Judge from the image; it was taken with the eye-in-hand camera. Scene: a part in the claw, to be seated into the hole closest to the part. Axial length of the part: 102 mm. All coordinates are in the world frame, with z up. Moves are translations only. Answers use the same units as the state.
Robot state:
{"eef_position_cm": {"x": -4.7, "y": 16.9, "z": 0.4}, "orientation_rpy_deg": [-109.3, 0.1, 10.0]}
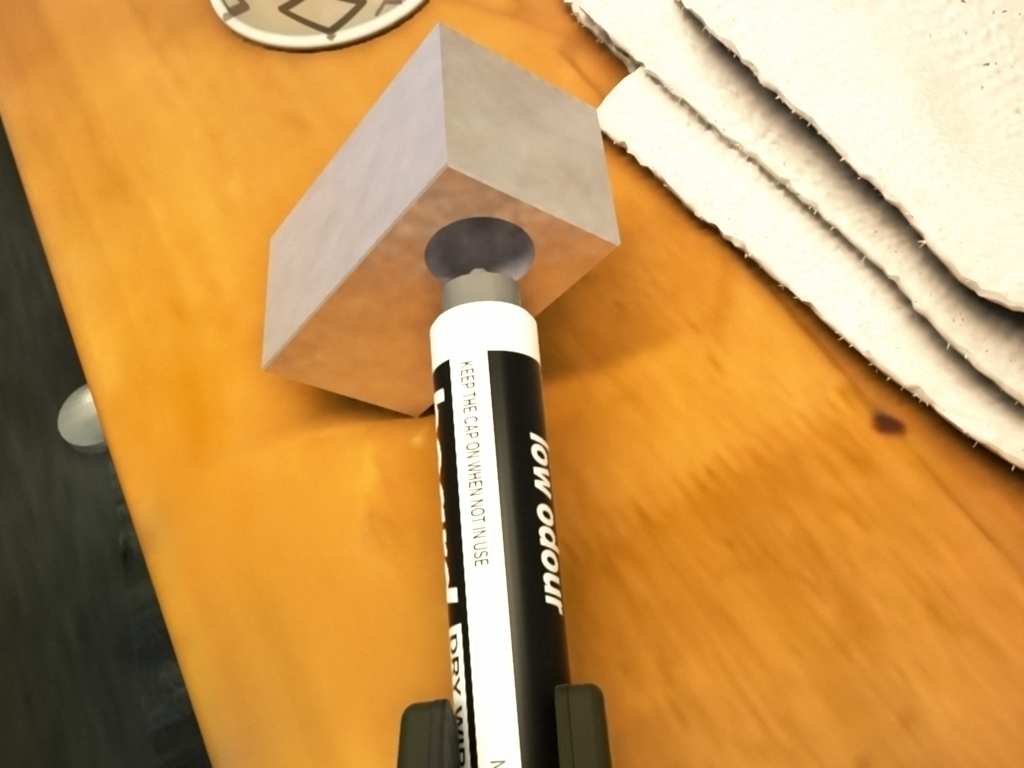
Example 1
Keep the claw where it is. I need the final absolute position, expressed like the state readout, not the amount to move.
{"x": -4.7, "y": 16.9, "z": 0.4}
